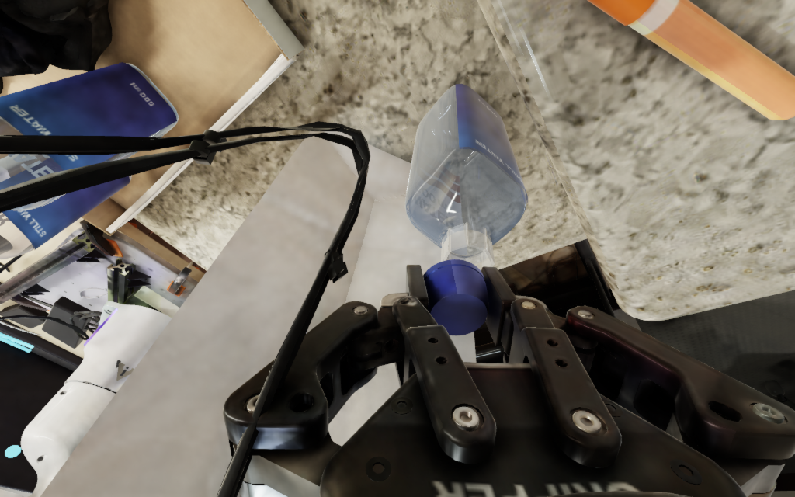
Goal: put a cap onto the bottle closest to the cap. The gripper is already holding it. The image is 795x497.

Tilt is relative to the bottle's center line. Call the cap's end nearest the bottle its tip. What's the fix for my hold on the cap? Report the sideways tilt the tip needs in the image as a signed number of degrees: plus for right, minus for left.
8.2°
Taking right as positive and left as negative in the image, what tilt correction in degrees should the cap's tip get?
8.2°
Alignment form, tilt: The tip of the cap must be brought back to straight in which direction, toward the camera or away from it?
The tip must be brought back 7.9° toward the camera.
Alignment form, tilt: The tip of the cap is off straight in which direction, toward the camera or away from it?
The tip is off straight by 7.9° away from the camera.
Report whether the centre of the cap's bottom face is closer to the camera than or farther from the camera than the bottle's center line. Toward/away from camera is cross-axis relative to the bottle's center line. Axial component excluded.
farther
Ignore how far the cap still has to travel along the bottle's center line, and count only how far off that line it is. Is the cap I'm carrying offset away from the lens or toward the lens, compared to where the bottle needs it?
It's offset away from the lens.
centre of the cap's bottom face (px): (451, 284)
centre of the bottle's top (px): (467, 264)
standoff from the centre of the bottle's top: 9 mm
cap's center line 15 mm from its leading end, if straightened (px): (451, 308)
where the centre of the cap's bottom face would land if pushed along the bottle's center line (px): (451, 271)
